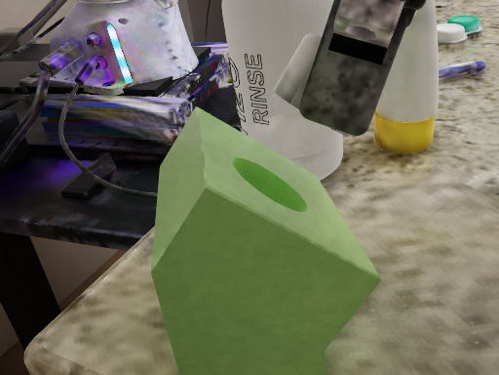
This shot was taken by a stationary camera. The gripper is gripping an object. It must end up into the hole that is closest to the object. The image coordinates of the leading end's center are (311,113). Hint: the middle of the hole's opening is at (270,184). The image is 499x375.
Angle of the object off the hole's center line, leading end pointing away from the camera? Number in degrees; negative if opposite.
-2.2

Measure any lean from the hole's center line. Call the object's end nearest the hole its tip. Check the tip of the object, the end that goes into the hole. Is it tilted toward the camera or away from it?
Toward the camera

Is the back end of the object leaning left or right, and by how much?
Left, 2.8°

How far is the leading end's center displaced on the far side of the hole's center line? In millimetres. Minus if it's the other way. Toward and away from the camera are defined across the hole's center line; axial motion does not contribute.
-2.0

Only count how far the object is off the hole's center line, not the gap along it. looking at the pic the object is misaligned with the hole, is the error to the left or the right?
to the left

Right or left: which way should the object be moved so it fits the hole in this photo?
right
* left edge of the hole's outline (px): (233,158)
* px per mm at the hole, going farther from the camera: 0.7
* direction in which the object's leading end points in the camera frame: [-0.50, 0.83, 0.24]
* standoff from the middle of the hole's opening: 29.3 mm
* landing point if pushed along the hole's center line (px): (264,181)
